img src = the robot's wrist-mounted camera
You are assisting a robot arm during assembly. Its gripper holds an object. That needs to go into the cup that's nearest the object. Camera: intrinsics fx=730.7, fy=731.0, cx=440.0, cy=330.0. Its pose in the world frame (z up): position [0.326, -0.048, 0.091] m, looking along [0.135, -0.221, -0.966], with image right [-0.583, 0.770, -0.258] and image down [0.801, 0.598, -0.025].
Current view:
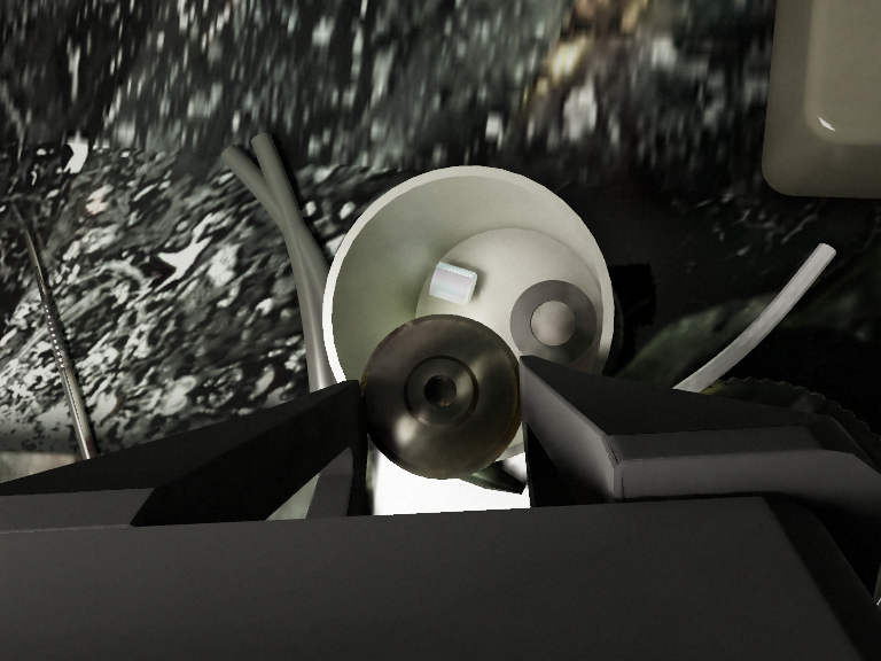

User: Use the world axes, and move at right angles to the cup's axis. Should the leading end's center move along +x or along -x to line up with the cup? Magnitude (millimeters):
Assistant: 13.9 mm -x

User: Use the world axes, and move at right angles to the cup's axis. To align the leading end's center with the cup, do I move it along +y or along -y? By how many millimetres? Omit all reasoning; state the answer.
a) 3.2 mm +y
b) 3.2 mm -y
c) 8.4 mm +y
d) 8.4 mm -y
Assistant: d

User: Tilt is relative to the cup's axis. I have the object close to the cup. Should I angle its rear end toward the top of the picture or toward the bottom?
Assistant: Bottom

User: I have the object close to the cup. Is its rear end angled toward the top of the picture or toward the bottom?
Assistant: Top

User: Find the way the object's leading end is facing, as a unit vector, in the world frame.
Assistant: [0.29, 0.01, -0.96]

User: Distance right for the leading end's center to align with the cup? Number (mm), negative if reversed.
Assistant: 1.7

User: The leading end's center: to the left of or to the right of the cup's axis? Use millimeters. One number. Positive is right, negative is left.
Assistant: -1.7

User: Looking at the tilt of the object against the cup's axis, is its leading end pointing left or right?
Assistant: left

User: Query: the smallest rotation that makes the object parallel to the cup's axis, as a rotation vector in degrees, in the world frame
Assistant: [0, 17, 0]

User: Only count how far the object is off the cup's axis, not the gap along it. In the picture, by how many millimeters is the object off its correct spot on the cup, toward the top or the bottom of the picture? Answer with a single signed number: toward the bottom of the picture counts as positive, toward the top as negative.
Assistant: +16.1 mm

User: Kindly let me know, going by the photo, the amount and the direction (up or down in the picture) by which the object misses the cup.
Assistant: Down, 16.1 mm

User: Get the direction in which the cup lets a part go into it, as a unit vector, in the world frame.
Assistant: [0.00, 0.00, -1.00]
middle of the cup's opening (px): (460, 314)
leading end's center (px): (443, 397)
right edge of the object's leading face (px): (524, 401)
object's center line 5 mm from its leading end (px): (441, 392)
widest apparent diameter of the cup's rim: 279 px
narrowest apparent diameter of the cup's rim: 269 px
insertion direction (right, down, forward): [0.26, 0.03, 0.97]
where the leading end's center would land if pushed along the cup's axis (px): (452, 395)
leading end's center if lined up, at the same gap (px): (451, 312)
